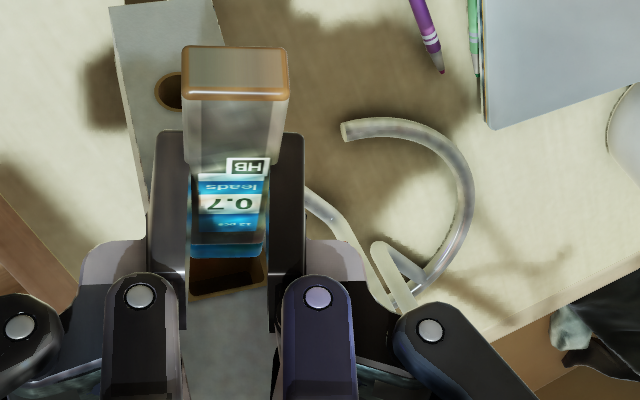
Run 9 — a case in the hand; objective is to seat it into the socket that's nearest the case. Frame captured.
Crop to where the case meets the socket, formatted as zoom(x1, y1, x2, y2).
zoom(40, 60, 370, 390)
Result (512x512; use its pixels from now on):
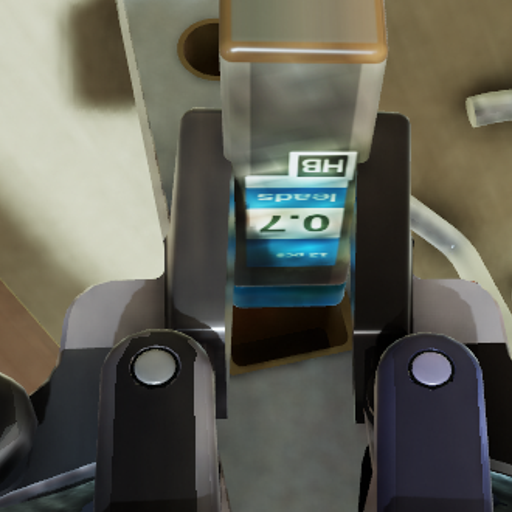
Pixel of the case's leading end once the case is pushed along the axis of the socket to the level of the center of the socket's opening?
(282, 329)
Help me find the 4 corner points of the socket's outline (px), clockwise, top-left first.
(219, 300), (332, 278), (350, 343), (234, 368)
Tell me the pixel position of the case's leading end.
(286, 280)
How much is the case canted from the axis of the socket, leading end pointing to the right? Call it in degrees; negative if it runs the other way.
0
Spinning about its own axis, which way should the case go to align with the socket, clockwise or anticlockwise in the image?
It should go anticlockwise.
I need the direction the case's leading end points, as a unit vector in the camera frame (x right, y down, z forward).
[-0.14, 0.46, 0.88]
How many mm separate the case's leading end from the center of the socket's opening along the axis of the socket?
20.8 mm
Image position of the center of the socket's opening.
(284, 322)
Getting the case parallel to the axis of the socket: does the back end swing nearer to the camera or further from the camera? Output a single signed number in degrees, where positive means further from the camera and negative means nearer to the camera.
2
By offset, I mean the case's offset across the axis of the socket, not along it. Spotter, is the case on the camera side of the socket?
Yes
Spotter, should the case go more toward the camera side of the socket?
No
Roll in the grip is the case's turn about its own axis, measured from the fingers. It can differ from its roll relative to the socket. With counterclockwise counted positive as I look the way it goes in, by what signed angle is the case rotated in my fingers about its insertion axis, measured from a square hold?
2°
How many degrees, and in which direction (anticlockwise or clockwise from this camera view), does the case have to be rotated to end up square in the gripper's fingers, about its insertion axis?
2°, clockwise
